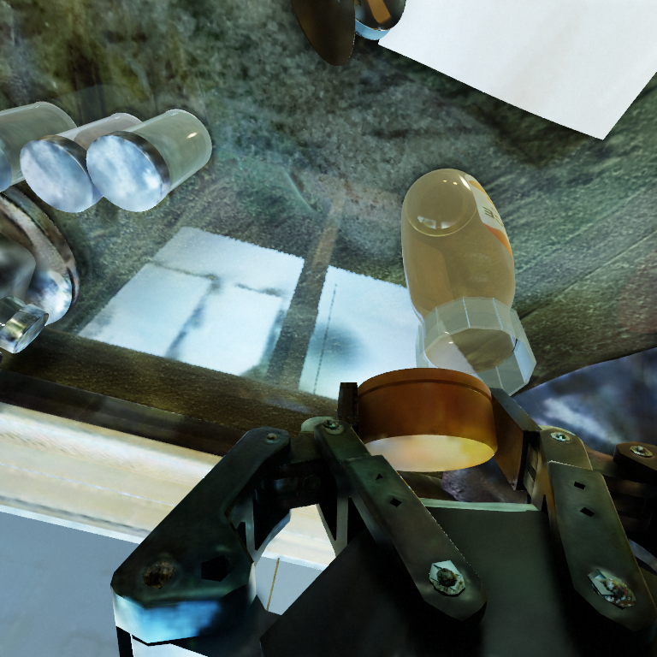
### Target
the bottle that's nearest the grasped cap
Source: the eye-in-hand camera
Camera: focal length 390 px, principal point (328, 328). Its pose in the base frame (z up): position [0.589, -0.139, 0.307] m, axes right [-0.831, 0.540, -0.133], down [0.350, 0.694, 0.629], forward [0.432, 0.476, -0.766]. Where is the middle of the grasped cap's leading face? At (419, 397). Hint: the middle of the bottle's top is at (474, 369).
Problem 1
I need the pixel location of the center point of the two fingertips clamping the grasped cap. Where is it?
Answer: (416, 402)
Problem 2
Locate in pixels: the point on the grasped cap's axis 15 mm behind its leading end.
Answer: (422, 433)
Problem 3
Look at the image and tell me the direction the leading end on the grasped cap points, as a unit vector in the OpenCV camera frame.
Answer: [0.06, -0.83, 0.55]
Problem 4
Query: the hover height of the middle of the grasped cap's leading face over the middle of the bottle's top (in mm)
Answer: 15 mm
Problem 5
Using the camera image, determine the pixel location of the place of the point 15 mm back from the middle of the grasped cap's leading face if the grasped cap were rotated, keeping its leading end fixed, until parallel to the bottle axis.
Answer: (421, 427)
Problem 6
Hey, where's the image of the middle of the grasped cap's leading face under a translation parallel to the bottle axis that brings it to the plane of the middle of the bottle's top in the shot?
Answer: (417, 370)
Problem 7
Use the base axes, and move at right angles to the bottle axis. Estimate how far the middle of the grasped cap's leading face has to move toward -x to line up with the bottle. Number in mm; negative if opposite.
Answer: 21
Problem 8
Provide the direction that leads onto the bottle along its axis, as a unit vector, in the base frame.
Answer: [0.00, 0.00, -1.00]
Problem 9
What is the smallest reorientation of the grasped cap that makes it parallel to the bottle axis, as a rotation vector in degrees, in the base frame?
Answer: [16, -6, 0]
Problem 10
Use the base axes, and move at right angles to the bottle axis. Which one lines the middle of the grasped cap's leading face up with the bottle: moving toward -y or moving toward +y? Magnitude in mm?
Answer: +y, 9 mm
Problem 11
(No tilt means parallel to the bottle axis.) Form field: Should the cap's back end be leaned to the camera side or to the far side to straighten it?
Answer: The back end should be leaned 17° to the camera side.
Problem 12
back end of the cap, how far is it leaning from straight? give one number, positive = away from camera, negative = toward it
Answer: +17°
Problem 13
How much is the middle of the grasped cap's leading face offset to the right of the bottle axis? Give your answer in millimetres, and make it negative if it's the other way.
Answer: -23
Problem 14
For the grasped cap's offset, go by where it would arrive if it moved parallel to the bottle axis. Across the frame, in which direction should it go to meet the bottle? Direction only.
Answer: right
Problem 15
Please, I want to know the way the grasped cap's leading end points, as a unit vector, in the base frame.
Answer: [-0.10, -0.28, -0.95]
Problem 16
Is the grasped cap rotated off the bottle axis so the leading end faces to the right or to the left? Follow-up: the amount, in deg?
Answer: right, 1°
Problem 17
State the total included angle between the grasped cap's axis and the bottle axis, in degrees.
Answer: 17°
